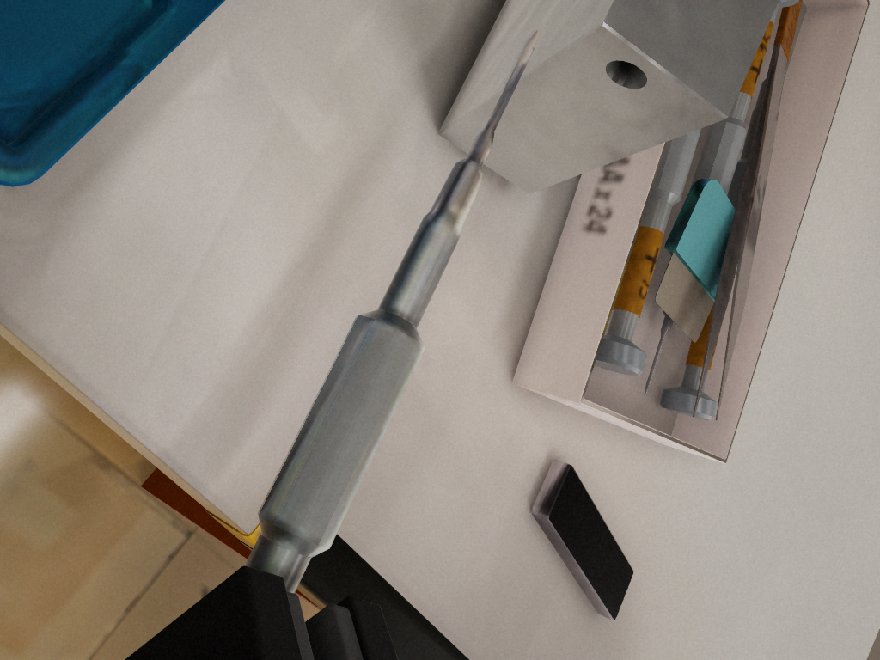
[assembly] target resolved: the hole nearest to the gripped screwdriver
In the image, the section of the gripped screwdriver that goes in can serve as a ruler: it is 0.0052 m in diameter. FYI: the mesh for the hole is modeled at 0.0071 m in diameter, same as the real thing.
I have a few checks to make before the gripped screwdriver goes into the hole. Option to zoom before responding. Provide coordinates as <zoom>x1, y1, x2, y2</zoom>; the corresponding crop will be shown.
<zoom>410, 0, 790, 380</zoom>
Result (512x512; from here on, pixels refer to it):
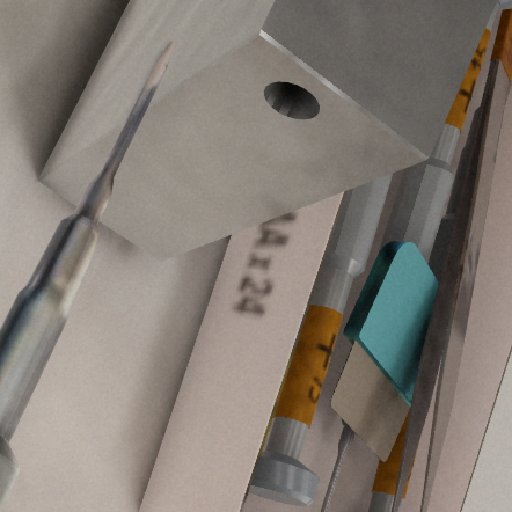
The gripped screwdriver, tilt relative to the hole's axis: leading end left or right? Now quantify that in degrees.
0°
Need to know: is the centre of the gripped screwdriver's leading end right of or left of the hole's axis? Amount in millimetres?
left, 16.0 mm
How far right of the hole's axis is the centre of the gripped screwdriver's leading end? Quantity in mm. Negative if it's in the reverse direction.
-16.0
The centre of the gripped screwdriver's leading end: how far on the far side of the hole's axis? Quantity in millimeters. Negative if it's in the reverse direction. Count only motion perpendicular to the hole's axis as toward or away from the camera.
-2.5
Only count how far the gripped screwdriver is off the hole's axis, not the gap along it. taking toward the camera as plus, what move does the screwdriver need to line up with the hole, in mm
-2.5 mm
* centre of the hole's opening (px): (291,101)
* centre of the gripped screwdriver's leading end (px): (172,42)
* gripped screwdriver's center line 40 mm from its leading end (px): (30,333)
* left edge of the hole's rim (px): (264,88)
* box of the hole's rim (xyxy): [263, 81, 319, 119]
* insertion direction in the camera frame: [0.43, -0.88, 0.20]
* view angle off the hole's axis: 58°
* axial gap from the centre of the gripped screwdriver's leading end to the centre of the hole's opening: 1.4 mm
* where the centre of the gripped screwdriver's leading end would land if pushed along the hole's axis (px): (176,33)
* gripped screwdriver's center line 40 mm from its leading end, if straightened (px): (28,332)
